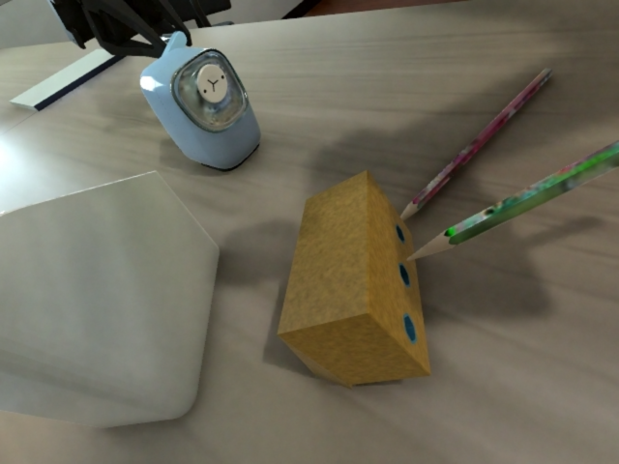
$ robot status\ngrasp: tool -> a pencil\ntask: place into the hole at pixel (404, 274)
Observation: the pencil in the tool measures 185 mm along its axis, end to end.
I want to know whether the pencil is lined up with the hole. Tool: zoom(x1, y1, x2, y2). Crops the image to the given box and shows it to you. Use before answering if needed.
zoom(350, 190, 510, 350)
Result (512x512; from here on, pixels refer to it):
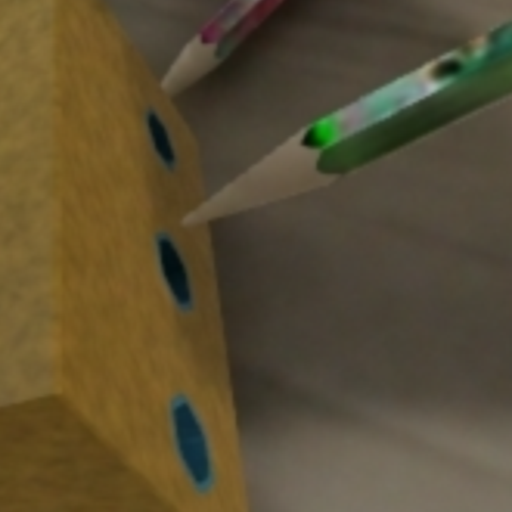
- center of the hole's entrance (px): (174, 271)
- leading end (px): (183, 224)
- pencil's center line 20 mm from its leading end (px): (331, 149)
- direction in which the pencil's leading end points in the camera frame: [-0.71, 0.48, 0.52]
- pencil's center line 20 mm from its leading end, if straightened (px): (345, 173)
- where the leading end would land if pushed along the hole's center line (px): (144, 235)
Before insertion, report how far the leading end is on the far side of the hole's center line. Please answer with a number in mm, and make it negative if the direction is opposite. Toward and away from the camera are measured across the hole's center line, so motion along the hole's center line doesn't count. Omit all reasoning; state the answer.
-7.5
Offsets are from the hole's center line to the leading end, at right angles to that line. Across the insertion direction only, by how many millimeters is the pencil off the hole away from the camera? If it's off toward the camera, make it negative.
-7.5 mm
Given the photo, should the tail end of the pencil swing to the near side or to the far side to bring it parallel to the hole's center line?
far side
